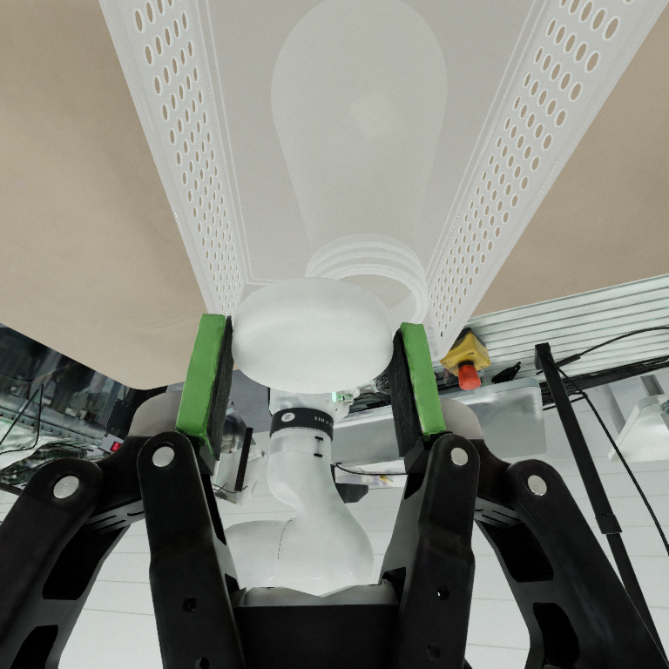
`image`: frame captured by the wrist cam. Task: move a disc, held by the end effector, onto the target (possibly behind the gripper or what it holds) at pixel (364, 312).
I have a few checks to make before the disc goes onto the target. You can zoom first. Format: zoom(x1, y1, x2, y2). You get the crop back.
zoom(140, 120, 520, 500)
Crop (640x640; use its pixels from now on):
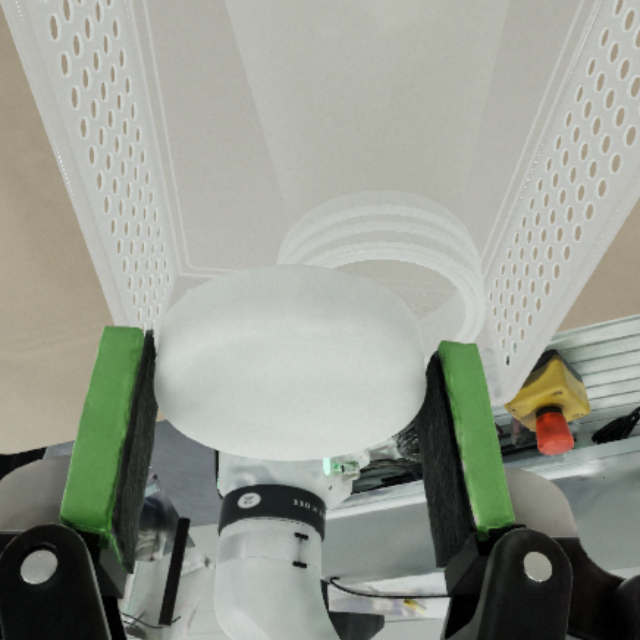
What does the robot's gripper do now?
Tilt the disc's back end 3 degrees left and 2 degrees to the near side, pivoting on its leading end. Move the disc 17.7 mm right. Then slide it straight on.
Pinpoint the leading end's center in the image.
(292, 348)
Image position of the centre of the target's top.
(377, 324)
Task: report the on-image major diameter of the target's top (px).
217 px
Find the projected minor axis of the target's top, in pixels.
135 px
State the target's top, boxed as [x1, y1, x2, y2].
[269, 246, 486, 382]
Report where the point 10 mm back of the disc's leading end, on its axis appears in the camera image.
(291, 390)
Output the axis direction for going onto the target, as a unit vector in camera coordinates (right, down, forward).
[0.02, -0.82, 0.57]
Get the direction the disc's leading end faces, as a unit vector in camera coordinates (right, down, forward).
[-0.03, -0.84, 0.54]
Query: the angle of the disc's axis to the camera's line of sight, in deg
56 degrees
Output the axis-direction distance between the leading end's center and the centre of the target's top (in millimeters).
6.7 mm
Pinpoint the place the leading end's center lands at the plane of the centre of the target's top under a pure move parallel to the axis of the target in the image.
(293, 322)
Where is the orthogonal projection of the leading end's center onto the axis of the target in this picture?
(378, 349)
